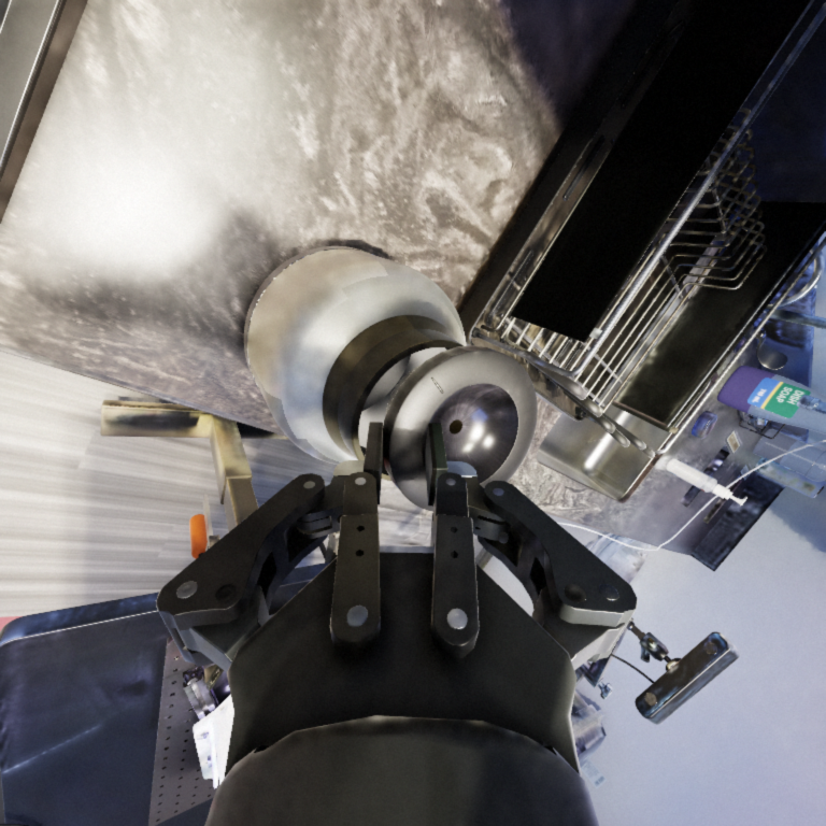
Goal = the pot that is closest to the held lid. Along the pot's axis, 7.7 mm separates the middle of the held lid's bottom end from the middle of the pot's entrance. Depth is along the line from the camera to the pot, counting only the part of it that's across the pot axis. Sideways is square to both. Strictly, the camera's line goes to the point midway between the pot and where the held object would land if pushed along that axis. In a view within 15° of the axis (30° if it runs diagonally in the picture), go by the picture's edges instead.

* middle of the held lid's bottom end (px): (433, 411)
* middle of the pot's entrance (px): (425, 416)
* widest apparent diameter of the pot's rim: 145 px
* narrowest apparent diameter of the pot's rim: 105 px
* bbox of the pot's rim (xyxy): [358, 347, 482, 477]
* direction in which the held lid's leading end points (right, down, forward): [-0.44, -0.33, 0.84]
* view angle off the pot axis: 44 deg
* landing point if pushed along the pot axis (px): (427, 406)

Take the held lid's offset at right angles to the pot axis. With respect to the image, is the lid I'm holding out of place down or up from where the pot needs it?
up

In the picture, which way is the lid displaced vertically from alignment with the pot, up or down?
Up

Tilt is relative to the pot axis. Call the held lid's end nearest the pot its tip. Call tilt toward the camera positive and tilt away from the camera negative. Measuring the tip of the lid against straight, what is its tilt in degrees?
-9°

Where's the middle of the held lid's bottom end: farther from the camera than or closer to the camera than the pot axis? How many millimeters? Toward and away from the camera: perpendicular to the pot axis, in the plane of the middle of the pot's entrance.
closer, 5 mm
